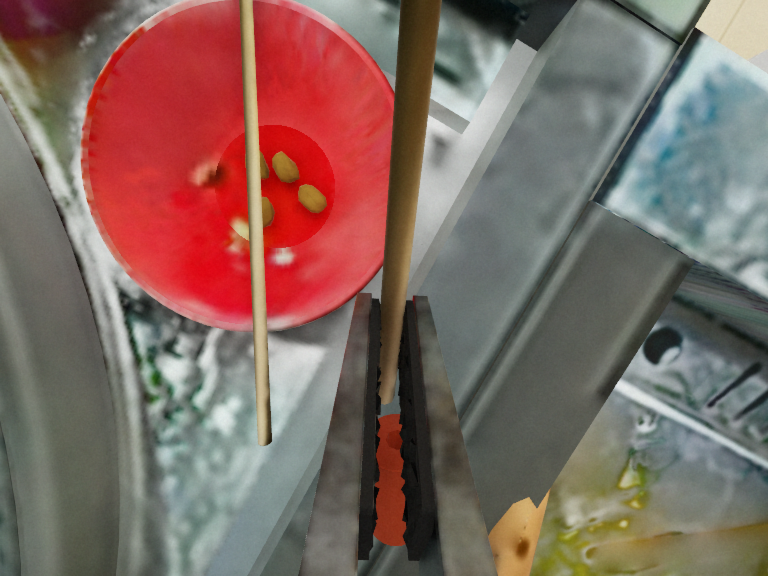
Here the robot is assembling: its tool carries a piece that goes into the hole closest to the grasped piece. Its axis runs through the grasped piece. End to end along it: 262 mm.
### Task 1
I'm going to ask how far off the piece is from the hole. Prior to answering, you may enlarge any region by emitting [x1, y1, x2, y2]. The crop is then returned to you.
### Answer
[310, 300, 480, 470]
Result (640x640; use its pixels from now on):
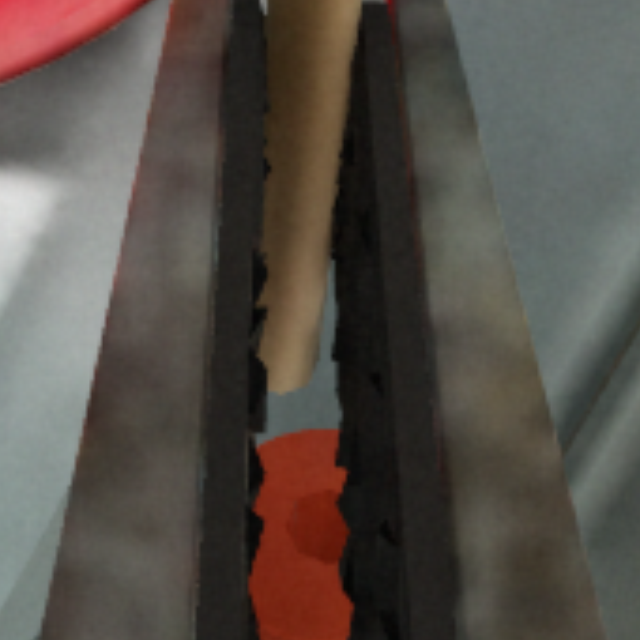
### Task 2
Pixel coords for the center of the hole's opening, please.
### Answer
(328, 525)
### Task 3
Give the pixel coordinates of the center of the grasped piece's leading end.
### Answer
(279, 368)
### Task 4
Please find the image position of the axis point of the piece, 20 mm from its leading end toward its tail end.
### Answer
(293, 221)
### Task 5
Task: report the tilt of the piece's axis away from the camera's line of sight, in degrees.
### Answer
34°
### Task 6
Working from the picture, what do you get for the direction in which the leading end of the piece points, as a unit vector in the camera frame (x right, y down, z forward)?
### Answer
[-0.05, 0.79, 0.61]
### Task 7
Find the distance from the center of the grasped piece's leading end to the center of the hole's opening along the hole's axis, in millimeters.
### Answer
11.5 mm
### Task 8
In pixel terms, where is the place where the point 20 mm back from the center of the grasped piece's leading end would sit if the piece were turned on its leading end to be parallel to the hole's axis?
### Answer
(280, 189)
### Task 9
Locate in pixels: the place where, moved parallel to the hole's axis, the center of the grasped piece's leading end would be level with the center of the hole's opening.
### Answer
(279, 459)
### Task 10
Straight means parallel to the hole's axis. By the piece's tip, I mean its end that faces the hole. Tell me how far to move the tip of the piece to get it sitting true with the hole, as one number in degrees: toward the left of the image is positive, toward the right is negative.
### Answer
-3°
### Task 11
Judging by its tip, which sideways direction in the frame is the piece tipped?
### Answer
Left
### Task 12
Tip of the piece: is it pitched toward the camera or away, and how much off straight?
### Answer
Away, 11°
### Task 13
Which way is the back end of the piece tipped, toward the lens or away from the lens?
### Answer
Toward the lens
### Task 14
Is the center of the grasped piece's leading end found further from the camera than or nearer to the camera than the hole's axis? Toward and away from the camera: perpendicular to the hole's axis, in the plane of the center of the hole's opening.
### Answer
Further
